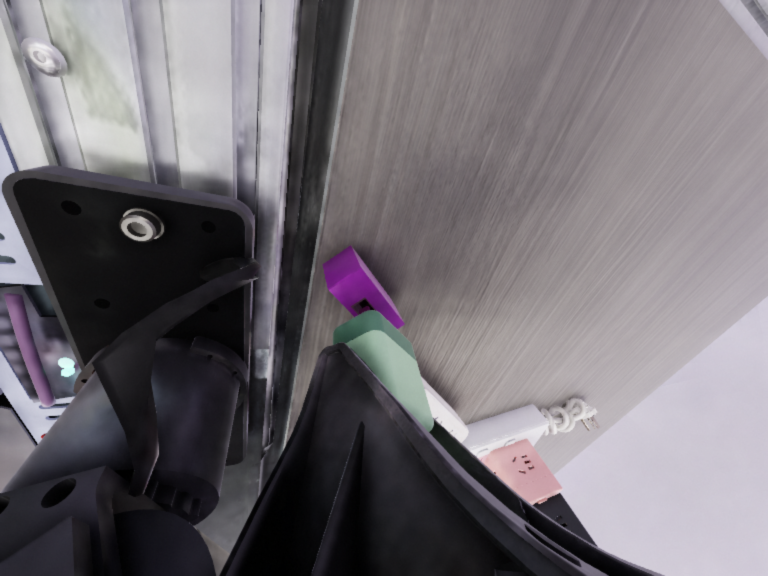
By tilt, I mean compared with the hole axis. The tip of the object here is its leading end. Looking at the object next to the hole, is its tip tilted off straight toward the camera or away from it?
Its tip is tilted off toward the camera.

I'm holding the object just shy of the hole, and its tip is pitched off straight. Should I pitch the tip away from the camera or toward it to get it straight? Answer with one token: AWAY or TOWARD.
AWAY

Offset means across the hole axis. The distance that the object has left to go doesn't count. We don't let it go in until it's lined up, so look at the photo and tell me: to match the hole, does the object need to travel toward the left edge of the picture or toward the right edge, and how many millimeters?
Toward the left edge, 1.6 mm

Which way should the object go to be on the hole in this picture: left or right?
left

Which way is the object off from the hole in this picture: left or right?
right

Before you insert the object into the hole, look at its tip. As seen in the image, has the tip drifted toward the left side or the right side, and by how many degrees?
The right side, 9 degrees

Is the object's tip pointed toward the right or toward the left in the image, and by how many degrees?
Toward the right, 9°

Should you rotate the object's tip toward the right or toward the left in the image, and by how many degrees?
Toward the left, 9°
